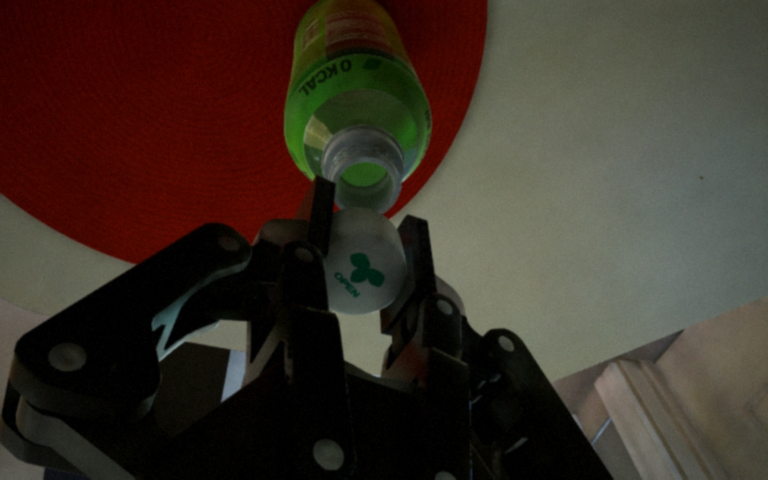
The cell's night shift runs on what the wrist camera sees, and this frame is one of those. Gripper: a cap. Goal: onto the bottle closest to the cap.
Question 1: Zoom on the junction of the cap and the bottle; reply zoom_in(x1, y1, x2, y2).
zoom_in(240, 140, 420, 320)
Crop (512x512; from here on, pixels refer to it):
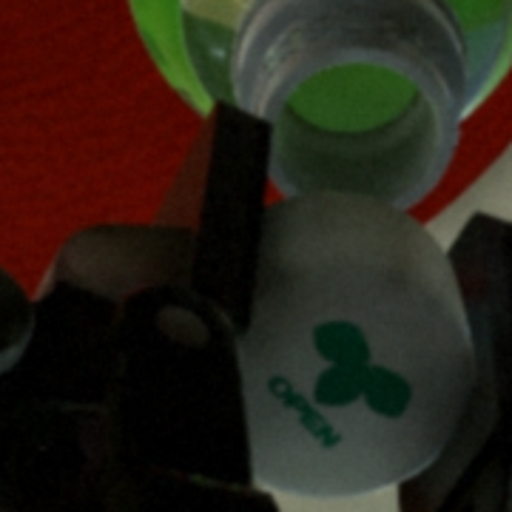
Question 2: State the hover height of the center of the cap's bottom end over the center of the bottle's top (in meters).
0.0335 m
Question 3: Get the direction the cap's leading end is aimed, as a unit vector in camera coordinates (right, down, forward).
[-0.10, -0.48, 0.87]
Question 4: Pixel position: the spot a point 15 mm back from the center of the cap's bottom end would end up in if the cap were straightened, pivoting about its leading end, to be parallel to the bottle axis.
(332, 383)
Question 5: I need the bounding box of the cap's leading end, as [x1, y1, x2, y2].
[192, 187, 457, 418]
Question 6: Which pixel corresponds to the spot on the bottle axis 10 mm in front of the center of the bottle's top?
(362, 174)
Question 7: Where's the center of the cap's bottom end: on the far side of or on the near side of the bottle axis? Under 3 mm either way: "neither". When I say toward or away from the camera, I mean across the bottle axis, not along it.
Far side
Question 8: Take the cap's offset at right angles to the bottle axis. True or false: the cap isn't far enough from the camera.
False
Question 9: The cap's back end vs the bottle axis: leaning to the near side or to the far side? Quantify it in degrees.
Near side, 3°
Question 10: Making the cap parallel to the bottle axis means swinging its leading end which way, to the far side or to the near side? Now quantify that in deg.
Near side, 3°
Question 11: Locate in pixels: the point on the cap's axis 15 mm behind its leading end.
(334, 377)
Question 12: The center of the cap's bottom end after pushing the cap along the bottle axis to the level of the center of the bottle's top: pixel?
(314, 167)
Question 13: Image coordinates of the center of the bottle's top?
(357, 137)
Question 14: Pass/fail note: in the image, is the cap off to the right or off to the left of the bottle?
Off to the left
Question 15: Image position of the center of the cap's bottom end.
(326, 306)
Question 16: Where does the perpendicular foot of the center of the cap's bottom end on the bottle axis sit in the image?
(375, 274)
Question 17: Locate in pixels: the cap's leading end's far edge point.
(338, 417)
